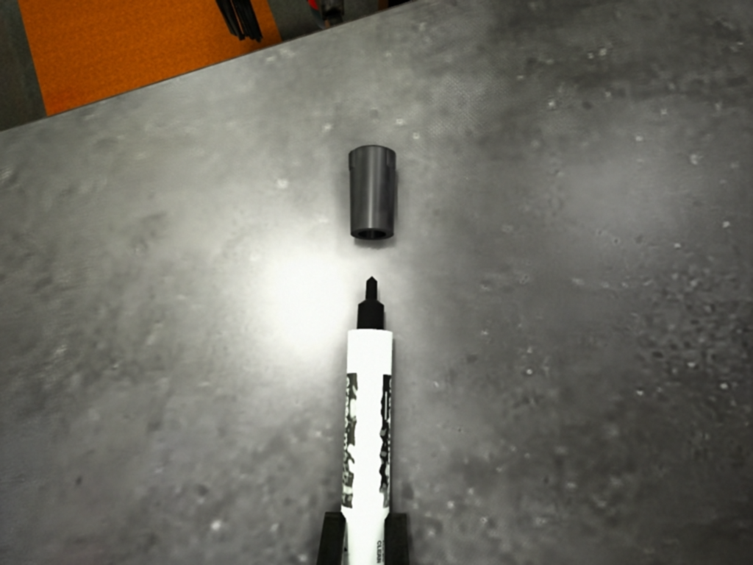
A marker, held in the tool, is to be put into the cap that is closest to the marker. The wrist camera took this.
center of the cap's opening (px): (372, 234)
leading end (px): (371, 276)
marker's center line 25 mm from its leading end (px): (369, 343)
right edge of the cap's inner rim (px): (386, 234)
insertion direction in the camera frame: [0.01, -0.98, 0.19]
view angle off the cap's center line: 74 degrees
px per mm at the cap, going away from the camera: 0.7
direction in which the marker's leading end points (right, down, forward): [0.03, -0.97, 0.24]
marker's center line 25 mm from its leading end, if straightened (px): (371, 344)
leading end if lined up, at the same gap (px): (371, 275)
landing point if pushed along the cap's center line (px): (372, 235)
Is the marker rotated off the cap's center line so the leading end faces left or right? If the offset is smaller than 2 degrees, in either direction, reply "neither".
neither
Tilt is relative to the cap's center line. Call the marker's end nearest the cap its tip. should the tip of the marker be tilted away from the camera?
no
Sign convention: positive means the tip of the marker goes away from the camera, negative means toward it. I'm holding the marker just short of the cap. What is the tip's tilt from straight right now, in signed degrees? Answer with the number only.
3
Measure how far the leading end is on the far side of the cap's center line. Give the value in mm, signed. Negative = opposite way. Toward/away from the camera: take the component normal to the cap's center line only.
+1.6
